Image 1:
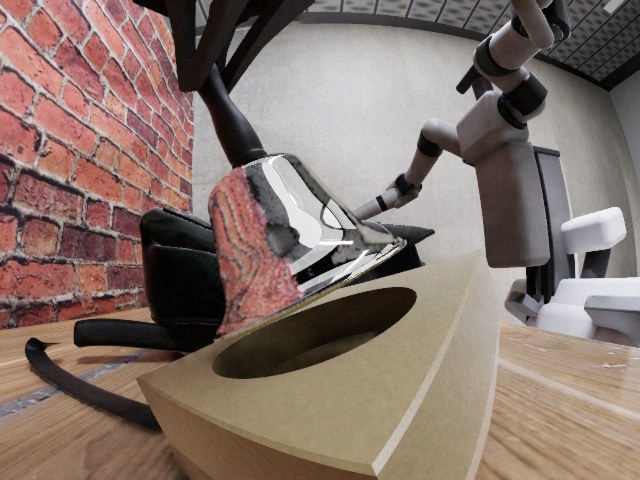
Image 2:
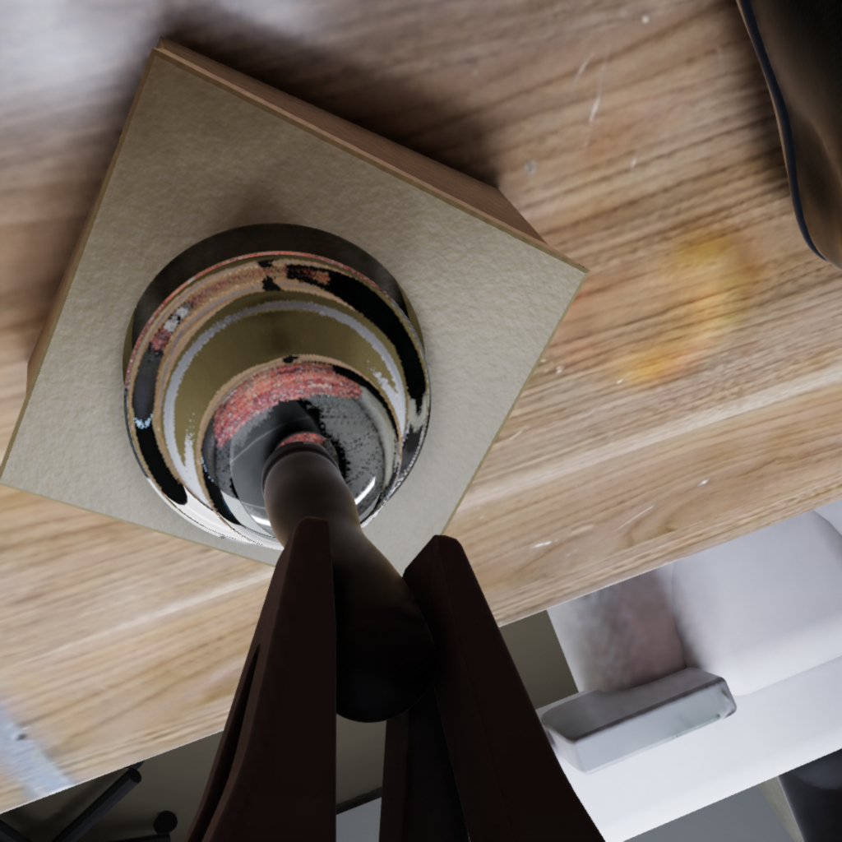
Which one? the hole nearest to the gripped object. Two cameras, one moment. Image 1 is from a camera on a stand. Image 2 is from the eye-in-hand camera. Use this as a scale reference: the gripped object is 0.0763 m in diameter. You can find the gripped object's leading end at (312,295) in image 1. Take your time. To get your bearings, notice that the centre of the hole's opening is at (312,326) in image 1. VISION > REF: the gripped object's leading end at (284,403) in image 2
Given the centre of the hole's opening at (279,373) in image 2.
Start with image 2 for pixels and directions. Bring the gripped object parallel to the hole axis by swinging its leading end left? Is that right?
no

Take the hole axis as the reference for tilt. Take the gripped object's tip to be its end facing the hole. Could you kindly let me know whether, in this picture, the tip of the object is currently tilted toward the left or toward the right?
The tip is tilted toward the left.

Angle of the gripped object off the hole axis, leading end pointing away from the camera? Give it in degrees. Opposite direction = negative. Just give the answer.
8.3

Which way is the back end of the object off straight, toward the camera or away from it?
Toward the camera, by 8.3°.

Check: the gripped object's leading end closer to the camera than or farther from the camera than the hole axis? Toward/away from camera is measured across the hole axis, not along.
farther

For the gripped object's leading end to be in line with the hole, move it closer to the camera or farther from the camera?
closer
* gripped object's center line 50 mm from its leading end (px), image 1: (252,178)
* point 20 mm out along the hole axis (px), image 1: (293,275)
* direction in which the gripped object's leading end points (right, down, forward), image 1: [0.47, 0.88, -0.11]
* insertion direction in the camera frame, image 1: [0.34, 0.94, -0.05]
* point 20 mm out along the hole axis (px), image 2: (283,402)
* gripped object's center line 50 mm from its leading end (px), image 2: (303,464)
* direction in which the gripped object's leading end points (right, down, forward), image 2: [-0.23, -0.26, 0.94]
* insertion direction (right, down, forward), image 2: [-0.20, -0.40, 0.90]
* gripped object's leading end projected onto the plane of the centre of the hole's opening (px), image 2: (281,388)
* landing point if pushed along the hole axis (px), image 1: (322,322)
